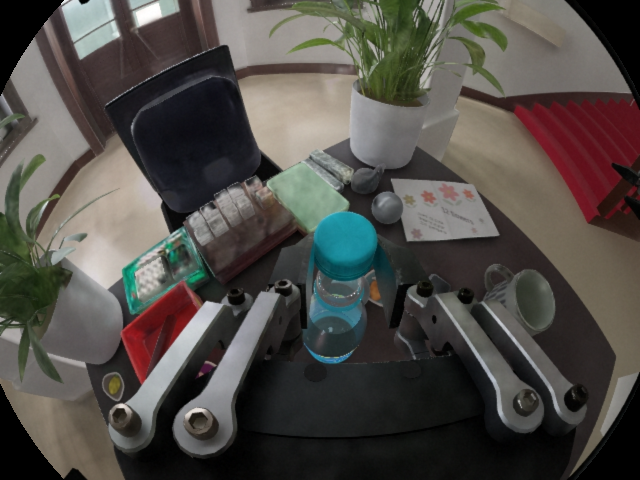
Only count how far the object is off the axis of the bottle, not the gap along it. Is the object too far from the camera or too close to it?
Too far from the camera, by 11.1 mm.
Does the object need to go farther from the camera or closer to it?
Closer to the camera, by 11.1 mm.
